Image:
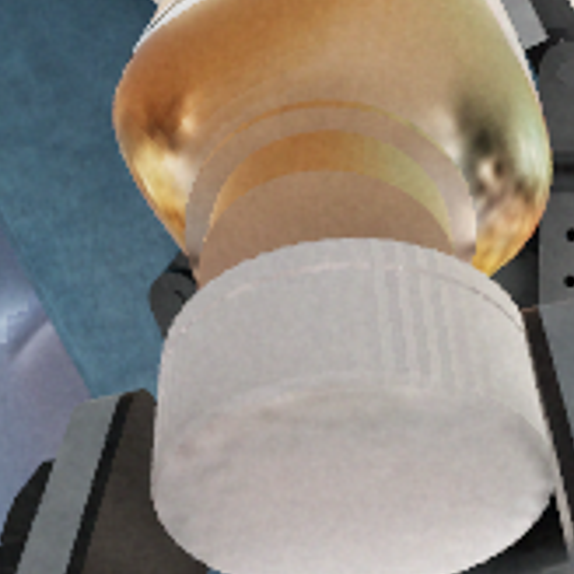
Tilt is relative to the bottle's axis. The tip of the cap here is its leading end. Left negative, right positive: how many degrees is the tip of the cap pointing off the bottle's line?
-4°

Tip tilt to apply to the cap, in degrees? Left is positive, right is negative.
-4°

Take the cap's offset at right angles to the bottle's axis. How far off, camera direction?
2.3 mm too close to the camera.

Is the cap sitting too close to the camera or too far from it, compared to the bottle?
Too close

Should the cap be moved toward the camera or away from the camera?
away from the camera

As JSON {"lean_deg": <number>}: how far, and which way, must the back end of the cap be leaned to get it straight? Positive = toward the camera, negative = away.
{"lean_deg": 11}

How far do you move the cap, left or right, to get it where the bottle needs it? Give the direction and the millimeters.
2.6 mm left
